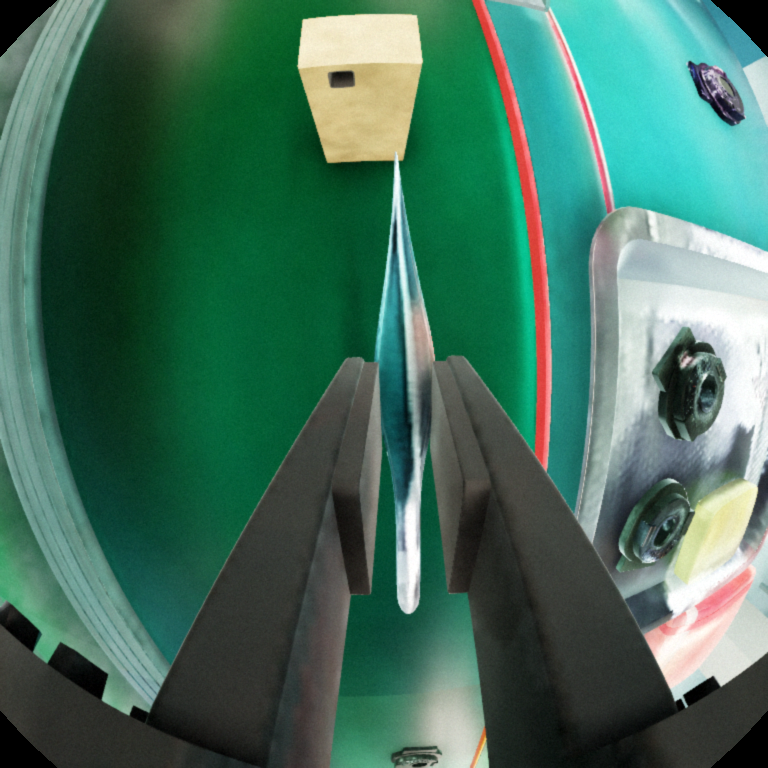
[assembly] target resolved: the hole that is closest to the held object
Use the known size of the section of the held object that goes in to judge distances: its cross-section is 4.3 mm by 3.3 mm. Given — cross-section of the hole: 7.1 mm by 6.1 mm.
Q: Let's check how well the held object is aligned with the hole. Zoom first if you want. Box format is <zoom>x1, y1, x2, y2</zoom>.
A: <zoom>250, 50, 500, 300</zoom>
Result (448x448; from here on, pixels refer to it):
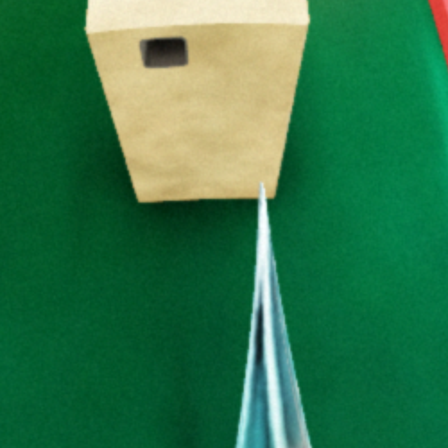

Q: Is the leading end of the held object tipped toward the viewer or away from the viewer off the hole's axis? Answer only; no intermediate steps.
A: Toward

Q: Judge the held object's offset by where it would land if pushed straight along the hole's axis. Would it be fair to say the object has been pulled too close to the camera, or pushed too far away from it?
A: pulled

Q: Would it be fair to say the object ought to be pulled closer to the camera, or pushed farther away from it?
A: pushed

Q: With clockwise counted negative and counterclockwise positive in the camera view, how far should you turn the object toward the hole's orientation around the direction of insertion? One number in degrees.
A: -10°

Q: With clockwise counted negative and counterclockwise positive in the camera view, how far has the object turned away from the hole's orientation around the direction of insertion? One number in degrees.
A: +10°

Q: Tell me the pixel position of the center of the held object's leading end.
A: (261, 187)

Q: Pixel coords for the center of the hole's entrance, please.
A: (164, 52)

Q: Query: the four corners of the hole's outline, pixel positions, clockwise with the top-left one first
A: (140, 40), (184, 37), (186, 65), (145, 67)

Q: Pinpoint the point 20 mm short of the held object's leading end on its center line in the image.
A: (269, 332)

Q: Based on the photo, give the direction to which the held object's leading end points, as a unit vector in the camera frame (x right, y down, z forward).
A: [-0.04, -0.98, -0.21]

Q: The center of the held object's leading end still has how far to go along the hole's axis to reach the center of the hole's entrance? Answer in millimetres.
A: 27 mm

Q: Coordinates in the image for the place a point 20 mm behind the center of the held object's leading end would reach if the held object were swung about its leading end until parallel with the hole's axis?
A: (268, 331)

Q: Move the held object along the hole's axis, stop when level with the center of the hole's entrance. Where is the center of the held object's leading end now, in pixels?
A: (253, 35)
